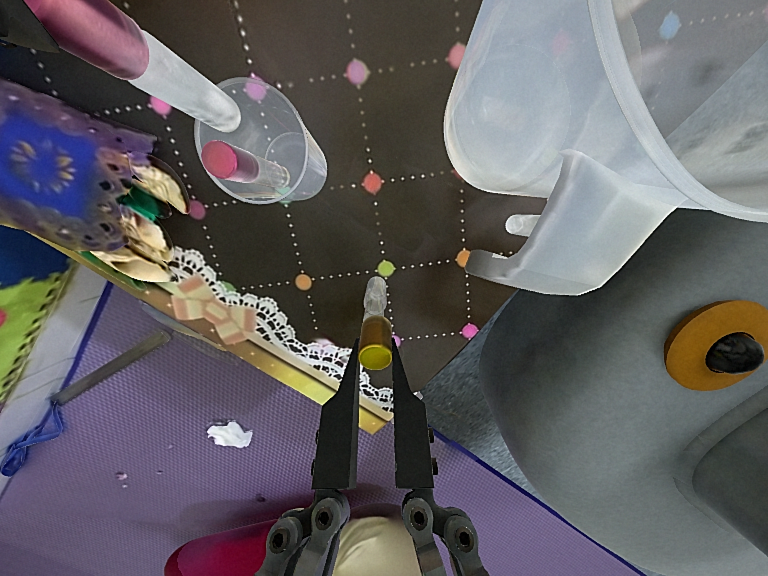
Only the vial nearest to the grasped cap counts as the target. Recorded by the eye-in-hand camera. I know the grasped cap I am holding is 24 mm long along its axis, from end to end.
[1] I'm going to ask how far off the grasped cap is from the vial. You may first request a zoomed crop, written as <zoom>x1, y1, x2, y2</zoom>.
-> <zoom>330, 270, 430, 370</zoom>
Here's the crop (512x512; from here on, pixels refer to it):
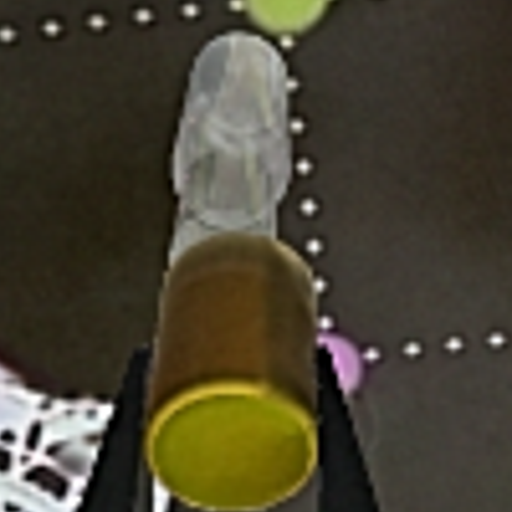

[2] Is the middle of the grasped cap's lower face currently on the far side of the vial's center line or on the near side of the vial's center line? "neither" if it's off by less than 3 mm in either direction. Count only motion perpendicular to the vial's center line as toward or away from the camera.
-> neither

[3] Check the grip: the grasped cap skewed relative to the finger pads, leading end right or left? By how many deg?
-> 0°

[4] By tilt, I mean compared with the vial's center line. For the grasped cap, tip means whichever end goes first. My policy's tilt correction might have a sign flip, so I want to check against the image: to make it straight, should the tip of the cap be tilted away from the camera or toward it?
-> The tip should be tilted away from the camera.

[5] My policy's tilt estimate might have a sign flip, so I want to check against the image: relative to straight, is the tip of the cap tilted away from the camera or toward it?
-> The tip is tilted toward the camera.
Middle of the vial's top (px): [223, 257]
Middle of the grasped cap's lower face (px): [239, 294]
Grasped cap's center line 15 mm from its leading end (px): [234, 389]
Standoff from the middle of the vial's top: 10 mm
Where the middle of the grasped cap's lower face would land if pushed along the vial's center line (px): [240, 255]
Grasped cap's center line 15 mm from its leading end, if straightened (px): [236, 363]
